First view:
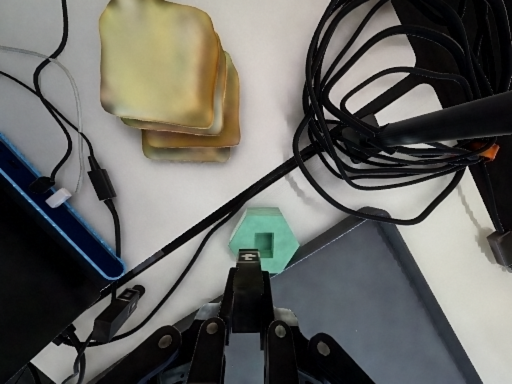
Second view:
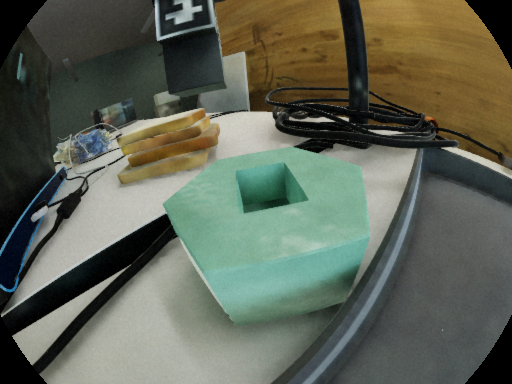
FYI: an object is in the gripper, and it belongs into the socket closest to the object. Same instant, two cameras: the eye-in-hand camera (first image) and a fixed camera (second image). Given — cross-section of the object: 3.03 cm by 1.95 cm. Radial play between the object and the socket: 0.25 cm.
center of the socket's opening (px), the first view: (264, 245)
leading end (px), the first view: (248, 258)
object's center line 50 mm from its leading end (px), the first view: (248, 291)
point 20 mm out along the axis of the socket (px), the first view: (265, 254)
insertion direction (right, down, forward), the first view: [-0.02, -0.17, 0.98]
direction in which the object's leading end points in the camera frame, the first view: [-0.04, -0.06, 1.00]
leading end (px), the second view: (200, 90)
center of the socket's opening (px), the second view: (266, 183)
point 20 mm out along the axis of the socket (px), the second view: (259, 135)
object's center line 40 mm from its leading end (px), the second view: (189, 4)
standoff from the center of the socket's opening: 40 mm
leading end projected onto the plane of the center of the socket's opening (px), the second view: (221, 182)
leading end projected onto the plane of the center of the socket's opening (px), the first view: (249, 239)

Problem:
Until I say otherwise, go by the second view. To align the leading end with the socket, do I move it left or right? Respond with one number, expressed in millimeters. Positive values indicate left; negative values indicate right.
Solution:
-18

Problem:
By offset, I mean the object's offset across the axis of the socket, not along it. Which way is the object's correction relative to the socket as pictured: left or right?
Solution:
Right

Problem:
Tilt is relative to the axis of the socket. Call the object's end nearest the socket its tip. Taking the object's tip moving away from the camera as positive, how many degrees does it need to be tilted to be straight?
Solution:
6°

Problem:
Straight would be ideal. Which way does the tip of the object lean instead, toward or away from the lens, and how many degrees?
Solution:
Toward the lens, 6°

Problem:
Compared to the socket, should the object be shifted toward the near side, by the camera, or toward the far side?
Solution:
Toward the near side, 8 mm.

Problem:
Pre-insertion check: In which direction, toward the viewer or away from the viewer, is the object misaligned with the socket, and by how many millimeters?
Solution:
Away from the viewer, 8 mm

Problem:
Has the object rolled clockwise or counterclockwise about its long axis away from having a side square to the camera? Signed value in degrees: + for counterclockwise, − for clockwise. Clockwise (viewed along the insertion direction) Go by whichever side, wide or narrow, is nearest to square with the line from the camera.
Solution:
-9

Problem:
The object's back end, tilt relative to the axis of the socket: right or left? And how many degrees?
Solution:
right, 1°

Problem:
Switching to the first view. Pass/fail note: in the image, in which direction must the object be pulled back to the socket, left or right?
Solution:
Right
